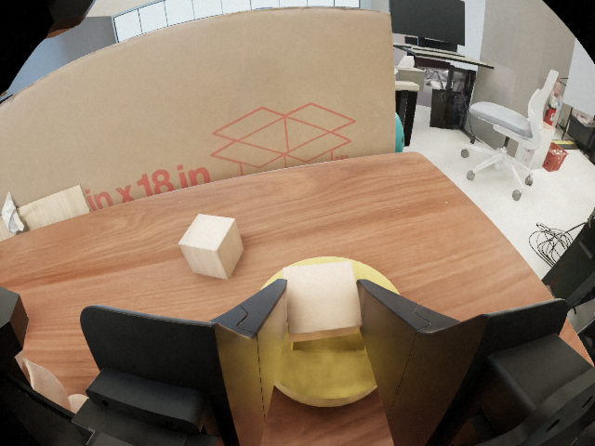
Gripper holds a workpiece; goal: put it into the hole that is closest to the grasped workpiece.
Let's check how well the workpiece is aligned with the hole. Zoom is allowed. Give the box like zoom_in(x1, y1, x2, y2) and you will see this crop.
zoom_in(250, 230, 420, 400)
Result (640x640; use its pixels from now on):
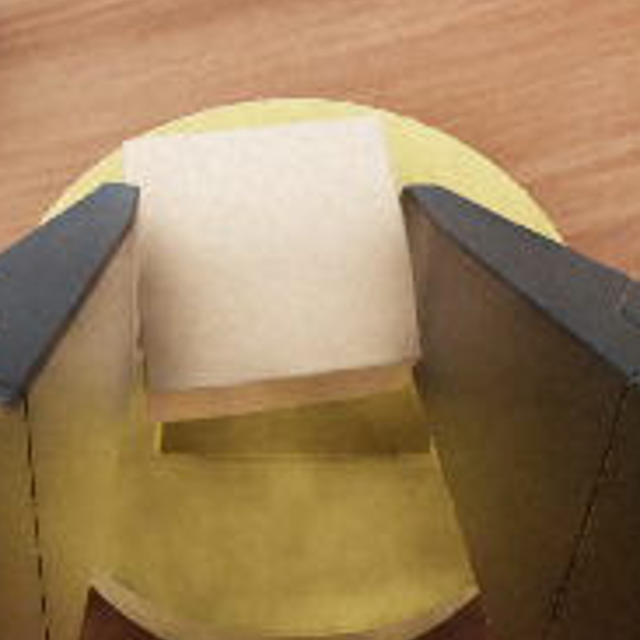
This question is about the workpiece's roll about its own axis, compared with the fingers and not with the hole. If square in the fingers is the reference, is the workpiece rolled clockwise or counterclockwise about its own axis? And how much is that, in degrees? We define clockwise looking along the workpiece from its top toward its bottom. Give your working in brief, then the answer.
Across its bottom, its midline runs from (136, 306) to (380, 277)
Square in the fingers, that would run from (136, 291) to (382, 292)
So it's rolled about 7° counterclockwise
=> counterclockwise, 7°
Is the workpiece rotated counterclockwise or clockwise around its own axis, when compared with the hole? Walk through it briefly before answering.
Across its bottom, its midline runs from (136, 306) to (380, 277)
Matched to the hole, that would run from (136, 286) to (382, 296)
So it's rolled about 9° counterclockwise
=> counterclockwise
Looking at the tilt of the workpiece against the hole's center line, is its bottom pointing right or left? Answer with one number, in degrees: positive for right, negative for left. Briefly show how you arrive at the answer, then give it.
Bottom at (260, 293)
10 mm back along its center line: (267, 264)
If it were straight, that would be at (261, 249)
The difference has a component of 7.2 px right
At about 9.23 px/mm, that's 7.2 / 9.23 = 0.8 mm
Its top leans asin(0.8 / 10) = 5° that way, so its bottom points left
=> -5
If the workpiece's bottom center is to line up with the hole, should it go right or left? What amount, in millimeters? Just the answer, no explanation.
right, 5.1 mm
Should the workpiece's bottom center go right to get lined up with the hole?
yes
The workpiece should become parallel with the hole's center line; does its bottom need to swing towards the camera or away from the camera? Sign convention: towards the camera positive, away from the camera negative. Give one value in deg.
11
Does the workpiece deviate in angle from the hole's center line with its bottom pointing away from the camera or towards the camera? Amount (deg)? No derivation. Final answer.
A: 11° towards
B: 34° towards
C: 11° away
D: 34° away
C
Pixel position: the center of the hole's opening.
(300, 331)
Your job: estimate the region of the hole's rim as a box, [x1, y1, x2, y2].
[152, 217, 445, 454]
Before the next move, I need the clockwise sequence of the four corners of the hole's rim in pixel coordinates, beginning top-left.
(171, 217), (425, 218), (445, 454), (152, 453)
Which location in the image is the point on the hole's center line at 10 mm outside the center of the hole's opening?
(304, 292)
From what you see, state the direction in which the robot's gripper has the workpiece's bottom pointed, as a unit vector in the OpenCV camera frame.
[-0.01, 0.59, 0.81]
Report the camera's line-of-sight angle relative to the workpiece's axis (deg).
19°
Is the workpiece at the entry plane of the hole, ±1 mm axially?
no
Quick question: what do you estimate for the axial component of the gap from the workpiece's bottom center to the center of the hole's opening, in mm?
8.9 mm
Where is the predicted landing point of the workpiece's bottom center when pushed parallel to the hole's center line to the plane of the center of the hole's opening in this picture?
(259, 327)
